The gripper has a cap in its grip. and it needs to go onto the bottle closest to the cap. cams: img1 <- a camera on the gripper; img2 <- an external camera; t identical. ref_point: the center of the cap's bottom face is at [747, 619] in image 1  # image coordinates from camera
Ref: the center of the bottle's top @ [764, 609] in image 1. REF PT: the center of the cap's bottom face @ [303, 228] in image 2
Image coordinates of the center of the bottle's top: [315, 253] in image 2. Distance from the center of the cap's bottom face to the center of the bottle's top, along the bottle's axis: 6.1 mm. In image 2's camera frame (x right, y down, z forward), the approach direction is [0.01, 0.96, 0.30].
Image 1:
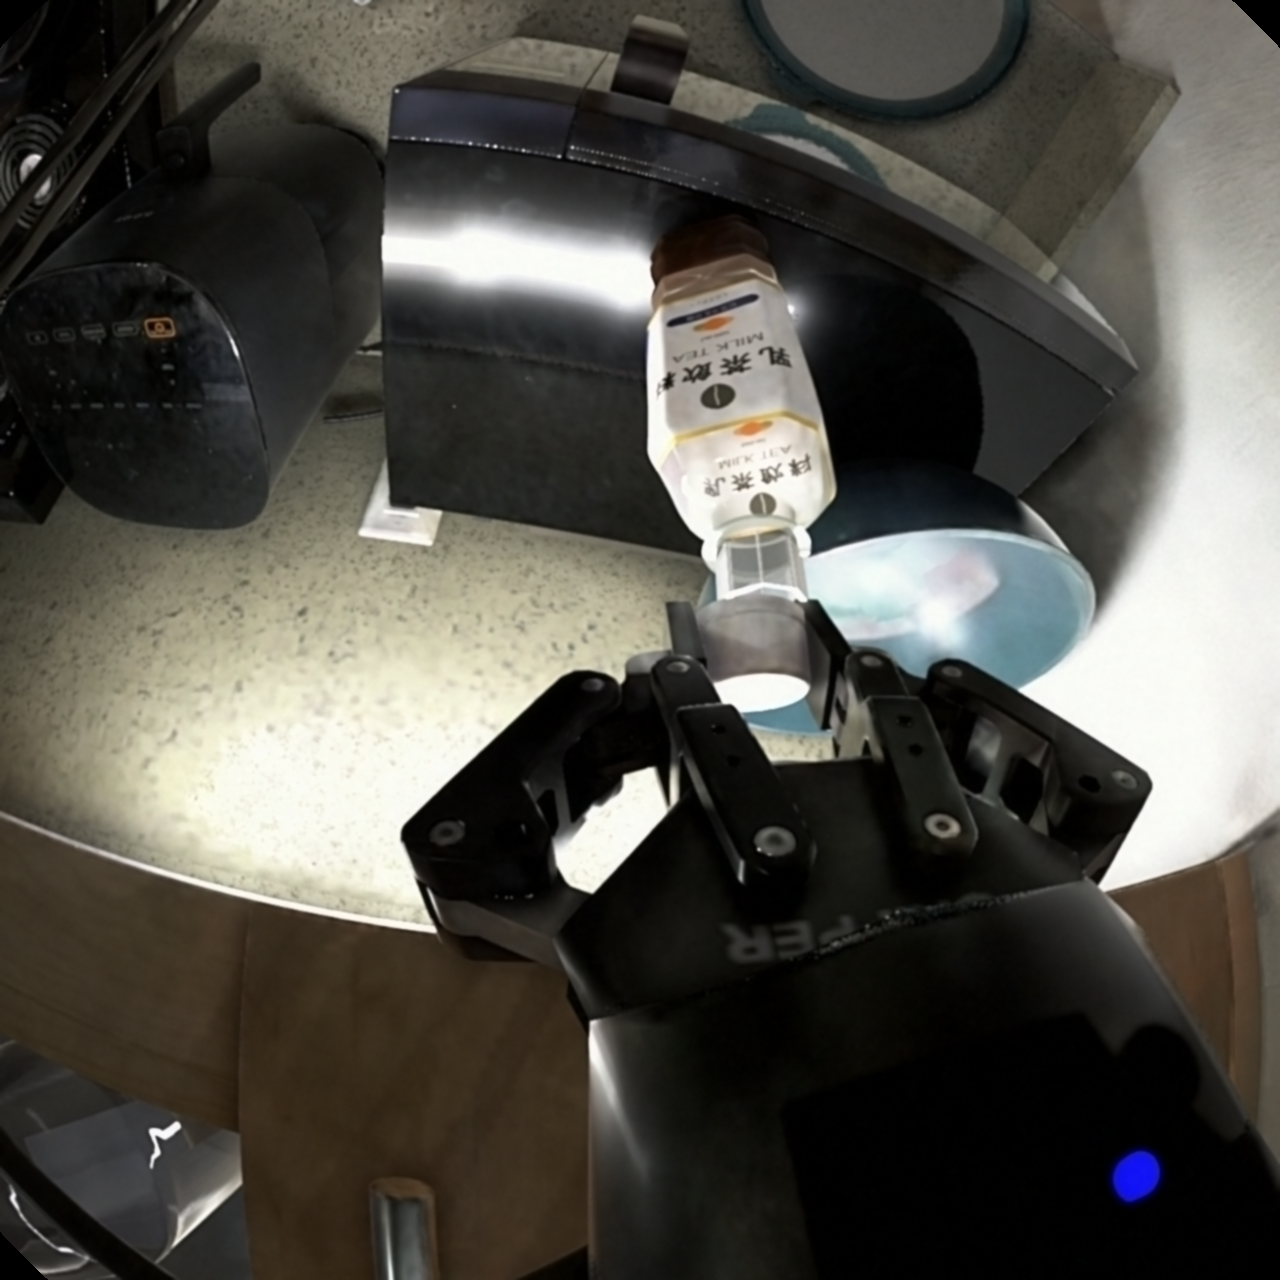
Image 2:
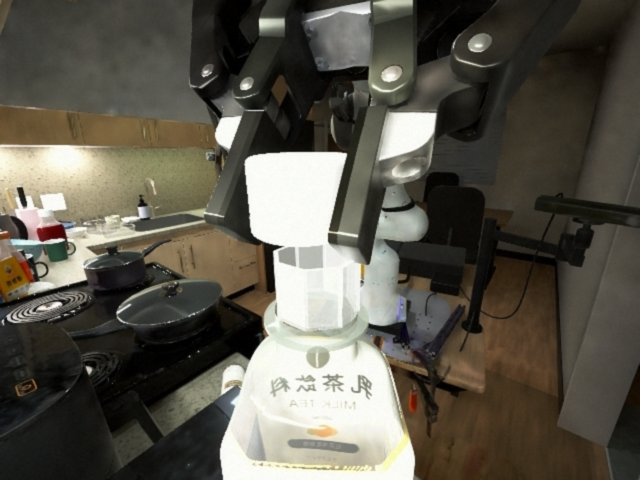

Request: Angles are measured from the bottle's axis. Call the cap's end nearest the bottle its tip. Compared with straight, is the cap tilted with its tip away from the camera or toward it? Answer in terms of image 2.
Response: It's tilted with its tip away from the camera.
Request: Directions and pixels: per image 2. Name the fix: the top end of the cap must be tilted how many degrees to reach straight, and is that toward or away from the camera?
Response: 7 degrees away from the camera
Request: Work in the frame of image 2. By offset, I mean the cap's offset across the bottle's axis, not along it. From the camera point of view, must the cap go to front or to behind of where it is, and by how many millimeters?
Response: To front, 6.5 mm
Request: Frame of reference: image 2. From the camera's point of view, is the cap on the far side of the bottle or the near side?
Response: The far side
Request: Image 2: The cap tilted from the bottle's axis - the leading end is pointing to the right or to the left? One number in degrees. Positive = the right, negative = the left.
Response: 1
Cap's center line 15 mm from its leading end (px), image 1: [751, 670]
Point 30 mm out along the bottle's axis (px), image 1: [772, 705]
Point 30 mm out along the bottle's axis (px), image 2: [313, 146]
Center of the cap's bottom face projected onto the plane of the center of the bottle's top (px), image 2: [304, 246]
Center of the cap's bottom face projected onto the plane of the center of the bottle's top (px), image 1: [745, 600]
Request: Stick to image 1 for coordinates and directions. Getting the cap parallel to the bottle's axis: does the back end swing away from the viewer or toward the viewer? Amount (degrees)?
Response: 7° toward
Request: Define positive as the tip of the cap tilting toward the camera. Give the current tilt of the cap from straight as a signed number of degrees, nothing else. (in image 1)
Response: 7
